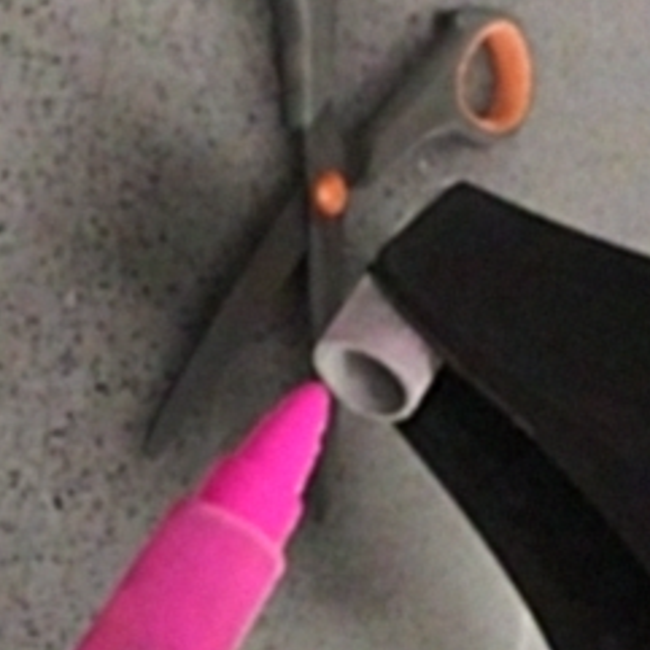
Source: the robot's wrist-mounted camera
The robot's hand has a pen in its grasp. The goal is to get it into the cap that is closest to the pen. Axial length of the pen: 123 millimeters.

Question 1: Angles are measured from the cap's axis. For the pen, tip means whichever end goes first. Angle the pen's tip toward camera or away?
toward
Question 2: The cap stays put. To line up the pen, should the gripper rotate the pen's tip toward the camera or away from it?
Rotate the tip 1.8° toward the camera.
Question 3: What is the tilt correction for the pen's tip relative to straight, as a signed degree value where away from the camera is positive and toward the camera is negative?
-1.8°
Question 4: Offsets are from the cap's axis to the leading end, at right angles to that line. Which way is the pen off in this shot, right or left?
It's off to the left.
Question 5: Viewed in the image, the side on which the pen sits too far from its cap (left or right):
Left
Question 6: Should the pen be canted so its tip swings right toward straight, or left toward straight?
Right
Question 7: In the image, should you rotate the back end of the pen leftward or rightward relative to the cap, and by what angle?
Leftward, 2.3°
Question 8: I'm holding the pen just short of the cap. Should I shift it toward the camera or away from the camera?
I should shift it away from the camera.
